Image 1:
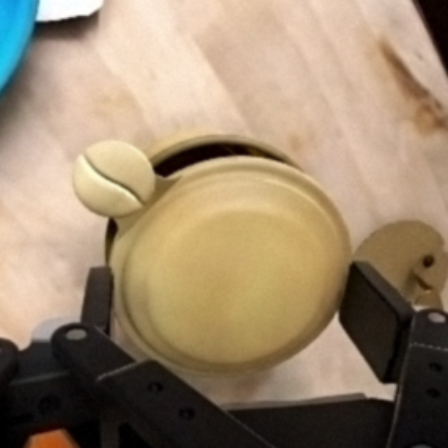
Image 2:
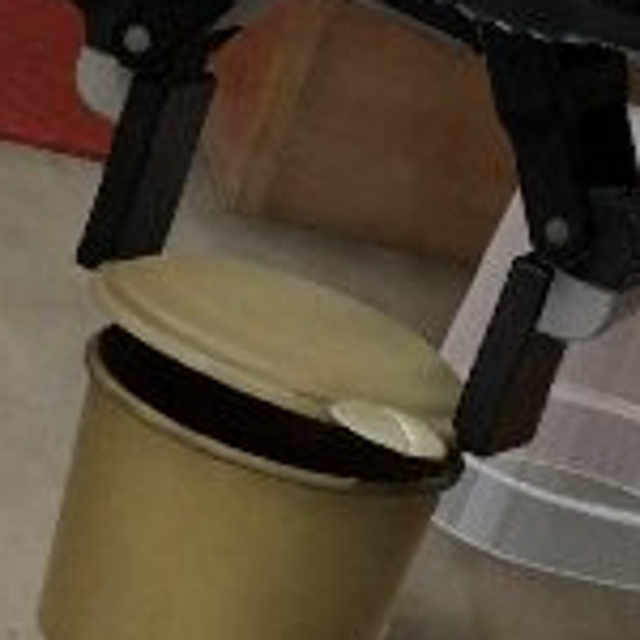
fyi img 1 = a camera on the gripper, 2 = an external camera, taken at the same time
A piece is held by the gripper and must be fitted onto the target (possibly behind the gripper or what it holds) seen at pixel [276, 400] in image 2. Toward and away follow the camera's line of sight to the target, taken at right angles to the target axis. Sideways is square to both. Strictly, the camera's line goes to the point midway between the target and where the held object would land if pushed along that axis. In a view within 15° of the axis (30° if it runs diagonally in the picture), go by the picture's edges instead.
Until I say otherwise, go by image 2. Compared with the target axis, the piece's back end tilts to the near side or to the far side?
far side
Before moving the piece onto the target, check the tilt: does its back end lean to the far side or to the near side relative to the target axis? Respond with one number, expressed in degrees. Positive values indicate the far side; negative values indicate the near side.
5
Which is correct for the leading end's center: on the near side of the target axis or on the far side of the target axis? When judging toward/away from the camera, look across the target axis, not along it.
far side
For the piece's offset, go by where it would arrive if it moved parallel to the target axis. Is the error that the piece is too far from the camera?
Yes
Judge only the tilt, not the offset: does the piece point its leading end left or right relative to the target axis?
left
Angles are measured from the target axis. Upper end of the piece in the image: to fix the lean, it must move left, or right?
left
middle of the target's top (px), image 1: (221, 251)
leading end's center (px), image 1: (232, 276)
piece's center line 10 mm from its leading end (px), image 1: (239, 294)
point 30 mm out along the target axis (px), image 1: (242, 295)
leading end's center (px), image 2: (287, 360)
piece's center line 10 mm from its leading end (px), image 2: (307, 308)
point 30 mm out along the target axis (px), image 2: (326, 244)
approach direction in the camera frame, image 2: [-0.30, 0.88, 0.36]
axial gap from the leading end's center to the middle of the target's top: 6 mm
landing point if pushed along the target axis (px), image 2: (277, 389)
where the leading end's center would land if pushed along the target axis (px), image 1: (229, 269)
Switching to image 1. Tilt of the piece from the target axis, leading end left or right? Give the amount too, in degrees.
right, 3 deg
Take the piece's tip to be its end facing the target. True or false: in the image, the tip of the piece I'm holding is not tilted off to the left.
True
